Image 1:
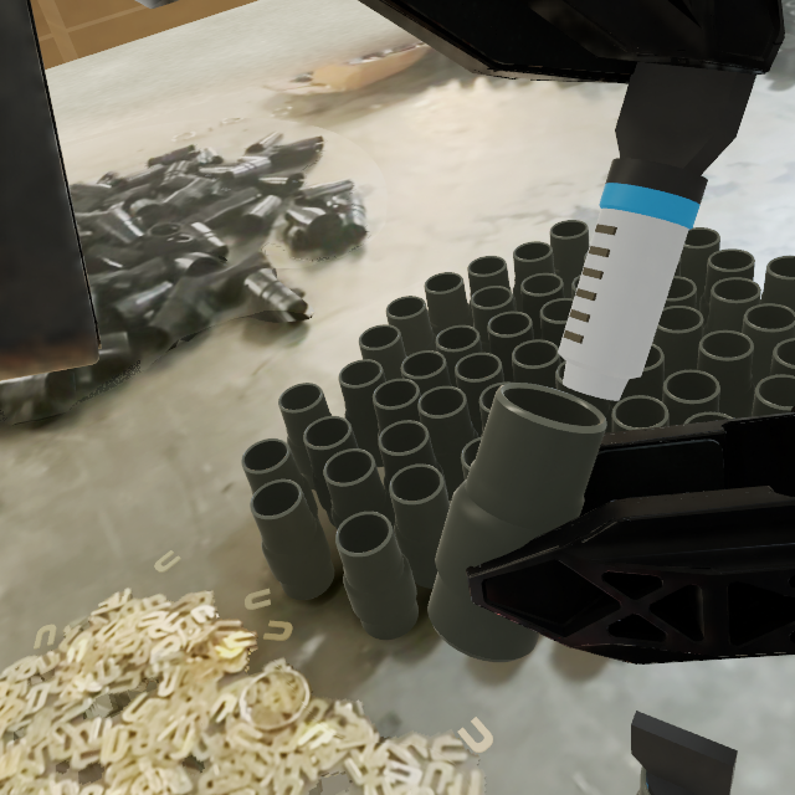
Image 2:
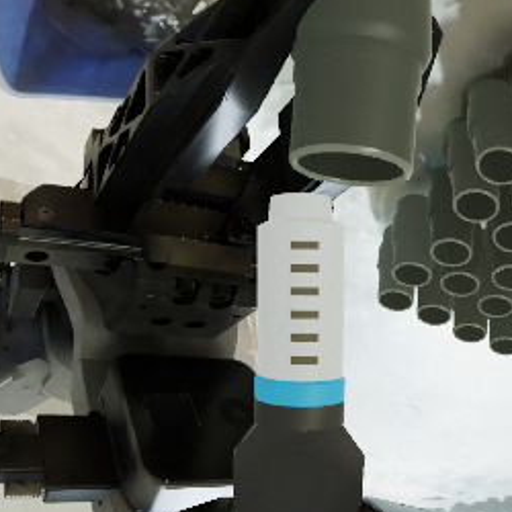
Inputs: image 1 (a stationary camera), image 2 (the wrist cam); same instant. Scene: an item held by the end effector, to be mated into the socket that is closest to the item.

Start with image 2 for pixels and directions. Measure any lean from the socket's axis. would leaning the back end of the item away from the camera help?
no
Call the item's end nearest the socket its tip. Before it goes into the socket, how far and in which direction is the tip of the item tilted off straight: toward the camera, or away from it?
5° toward the camera
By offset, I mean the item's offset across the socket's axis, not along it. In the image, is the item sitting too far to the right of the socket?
No
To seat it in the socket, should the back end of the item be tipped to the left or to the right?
left
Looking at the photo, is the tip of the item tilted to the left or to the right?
To the left.
